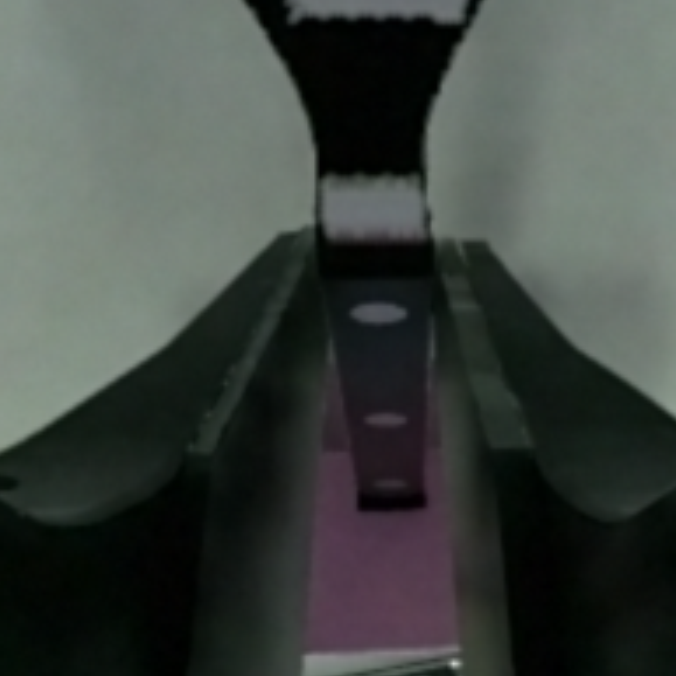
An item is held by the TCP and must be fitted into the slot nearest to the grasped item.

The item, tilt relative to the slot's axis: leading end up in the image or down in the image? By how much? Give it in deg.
down, 4°
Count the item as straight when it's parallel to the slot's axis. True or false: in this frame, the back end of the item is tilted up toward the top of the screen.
True
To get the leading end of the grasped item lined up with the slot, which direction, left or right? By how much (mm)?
left, 0.3 mm
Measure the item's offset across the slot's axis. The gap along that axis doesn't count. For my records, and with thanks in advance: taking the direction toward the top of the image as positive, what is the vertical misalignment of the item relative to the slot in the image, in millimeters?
+1.7 mm
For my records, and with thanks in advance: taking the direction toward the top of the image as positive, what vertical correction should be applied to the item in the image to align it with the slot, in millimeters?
-1.7 mm
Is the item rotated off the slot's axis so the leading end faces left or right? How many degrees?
0°
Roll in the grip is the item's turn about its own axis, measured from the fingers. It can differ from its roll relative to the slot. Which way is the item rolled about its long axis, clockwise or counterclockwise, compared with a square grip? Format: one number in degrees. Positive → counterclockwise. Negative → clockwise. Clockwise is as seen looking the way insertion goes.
0
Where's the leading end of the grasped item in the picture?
(390, 483)
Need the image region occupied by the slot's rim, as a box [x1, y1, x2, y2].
[351, 472, 428, 512]
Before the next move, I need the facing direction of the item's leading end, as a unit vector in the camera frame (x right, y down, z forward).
[-0.01, 0.38, 0.92]
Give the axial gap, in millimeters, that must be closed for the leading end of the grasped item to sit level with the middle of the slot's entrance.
Can't tell exactly from nearly end-on: about 0 to 12 mm. A look from the side would settle it.
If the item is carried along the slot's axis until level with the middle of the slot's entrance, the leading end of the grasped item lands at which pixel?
(391, 484)
